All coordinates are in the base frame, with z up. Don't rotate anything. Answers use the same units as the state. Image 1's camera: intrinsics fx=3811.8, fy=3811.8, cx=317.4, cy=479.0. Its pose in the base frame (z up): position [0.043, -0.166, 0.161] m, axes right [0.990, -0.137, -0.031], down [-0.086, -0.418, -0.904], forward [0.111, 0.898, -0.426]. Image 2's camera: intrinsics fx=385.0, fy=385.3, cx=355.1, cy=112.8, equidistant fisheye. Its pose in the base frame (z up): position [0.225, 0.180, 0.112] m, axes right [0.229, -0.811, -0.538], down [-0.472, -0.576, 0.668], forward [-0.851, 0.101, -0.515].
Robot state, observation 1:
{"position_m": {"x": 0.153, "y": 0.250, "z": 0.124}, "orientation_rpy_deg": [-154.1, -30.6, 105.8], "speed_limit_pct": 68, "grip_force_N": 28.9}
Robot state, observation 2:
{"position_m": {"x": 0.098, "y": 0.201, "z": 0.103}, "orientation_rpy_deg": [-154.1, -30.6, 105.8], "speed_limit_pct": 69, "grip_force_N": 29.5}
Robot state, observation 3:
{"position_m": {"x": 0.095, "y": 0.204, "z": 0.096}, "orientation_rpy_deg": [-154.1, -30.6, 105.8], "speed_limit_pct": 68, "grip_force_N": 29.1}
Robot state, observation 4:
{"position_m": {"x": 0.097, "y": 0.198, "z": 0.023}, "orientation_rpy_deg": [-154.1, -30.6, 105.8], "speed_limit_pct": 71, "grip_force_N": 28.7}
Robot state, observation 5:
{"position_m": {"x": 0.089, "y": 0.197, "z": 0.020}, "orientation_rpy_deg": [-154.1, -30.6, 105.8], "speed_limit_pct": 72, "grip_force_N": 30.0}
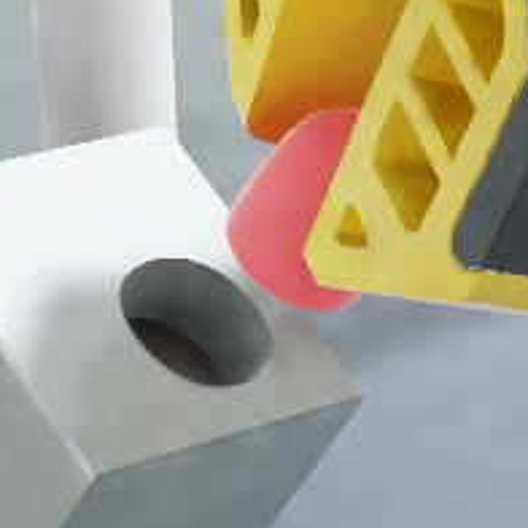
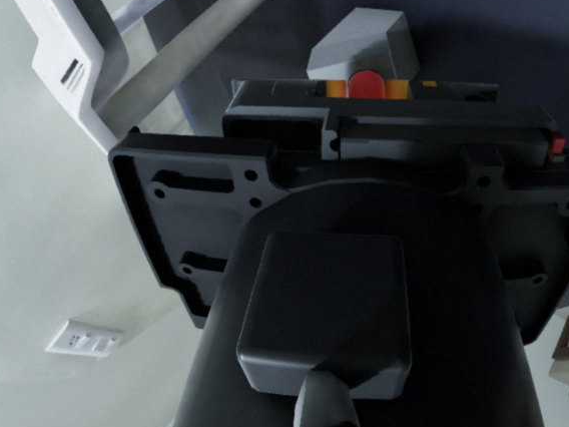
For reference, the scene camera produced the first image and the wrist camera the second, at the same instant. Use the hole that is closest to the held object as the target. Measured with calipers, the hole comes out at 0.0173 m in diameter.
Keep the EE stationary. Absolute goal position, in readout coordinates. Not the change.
{"x": 0.089, "y": 0.197, "z": 0.020}
